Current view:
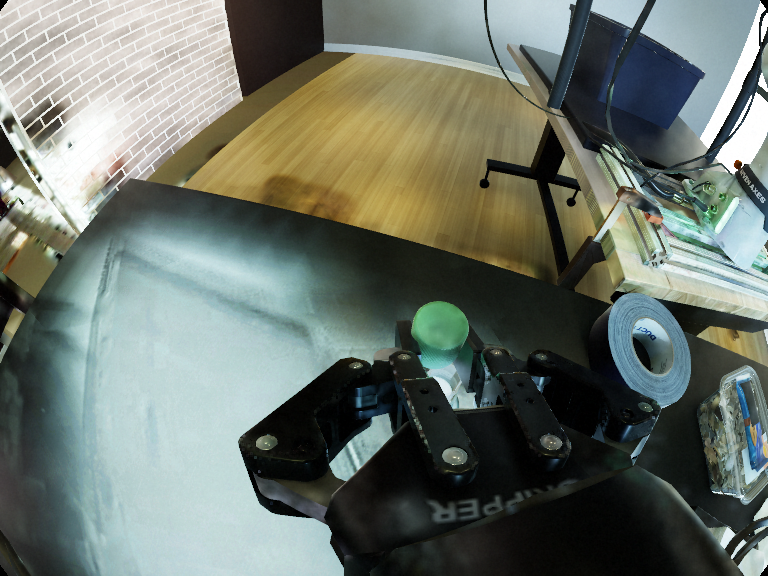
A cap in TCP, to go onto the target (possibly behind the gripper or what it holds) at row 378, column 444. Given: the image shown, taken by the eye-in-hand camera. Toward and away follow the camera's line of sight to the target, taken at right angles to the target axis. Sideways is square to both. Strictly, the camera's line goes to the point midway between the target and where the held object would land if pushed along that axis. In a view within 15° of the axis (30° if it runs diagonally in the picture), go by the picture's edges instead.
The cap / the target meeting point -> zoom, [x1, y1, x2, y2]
[370, 300, 480, 410]
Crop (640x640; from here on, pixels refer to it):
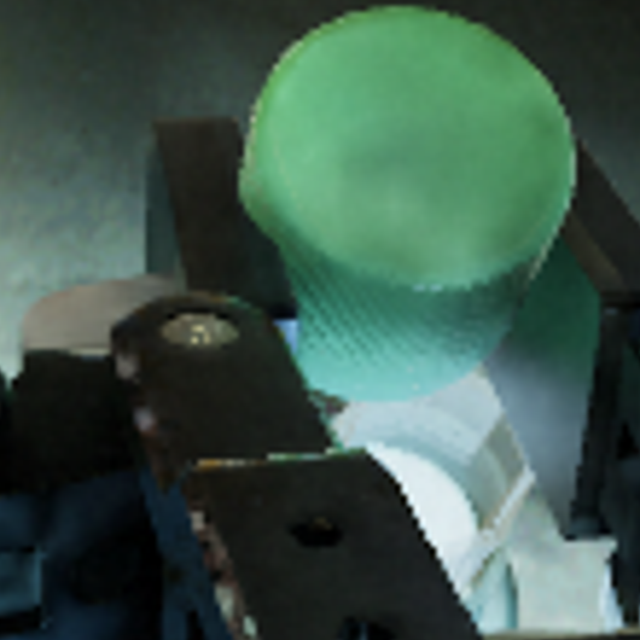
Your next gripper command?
Swing the cap's rear end 2.5° toward the viewer, pivoting on its lower end. Move the cap 0.013 m to the right and 0.005 m toward the viewer. Then push it straight on.
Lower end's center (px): x=371, y=269
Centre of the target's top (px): x=432, y=458
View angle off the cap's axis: 27.3°
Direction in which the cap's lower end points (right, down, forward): [-0.03, 0.58, 0.81]
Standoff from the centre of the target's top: 0.022 m
